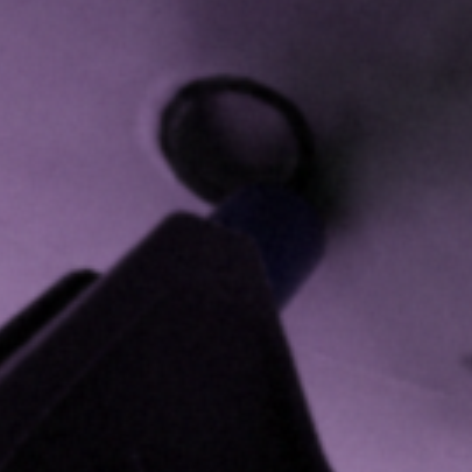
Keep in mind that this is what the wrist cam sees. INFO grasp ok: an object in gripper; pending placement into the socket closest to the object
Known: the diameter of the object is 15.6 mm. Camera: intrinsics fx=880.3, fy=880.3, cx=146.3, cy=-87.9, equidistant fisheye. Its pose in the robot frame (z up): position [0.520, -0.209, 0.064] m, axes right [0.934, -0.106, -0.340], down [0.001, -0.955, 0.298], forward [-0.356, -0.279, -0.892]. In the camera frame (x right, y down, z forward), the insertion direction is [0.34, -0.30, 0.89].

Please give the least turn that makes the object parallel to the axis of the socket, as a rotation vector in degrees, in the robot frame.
[12, 9, 0]
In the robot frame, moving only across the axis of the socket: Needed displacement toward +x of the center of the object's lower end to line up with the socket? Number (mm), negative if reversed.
-5
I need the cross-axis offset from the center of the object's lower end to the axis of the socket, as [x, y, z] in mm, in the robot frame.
[-5.3, 11.9, 0.0]
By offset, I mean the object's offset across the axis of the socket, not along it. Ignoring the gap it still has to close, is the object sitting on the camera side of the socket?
No
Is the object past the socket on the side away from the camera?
Yes
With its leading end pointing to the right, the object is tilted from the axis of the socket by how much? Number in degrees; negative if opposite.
13
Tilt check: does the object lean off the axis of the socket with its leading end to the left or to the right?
right
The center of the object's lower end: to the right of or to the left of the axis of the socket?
right
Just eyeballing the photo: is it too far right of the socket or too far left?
It's too far right.
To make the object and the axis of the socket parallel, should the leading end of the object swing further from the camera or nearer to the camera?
nearer
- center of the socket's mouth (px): (236, 147)
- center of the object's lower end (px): (274, 232)
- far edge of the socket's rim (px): (218, 192)
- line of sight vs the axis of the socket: 36°
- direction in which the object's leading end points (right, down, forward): [0.50, -0.09, 0.86]
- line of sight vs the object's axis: 34°
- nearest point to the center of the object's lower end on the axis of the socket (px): (231, 157)
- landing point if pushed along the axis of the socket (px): (278, 220)
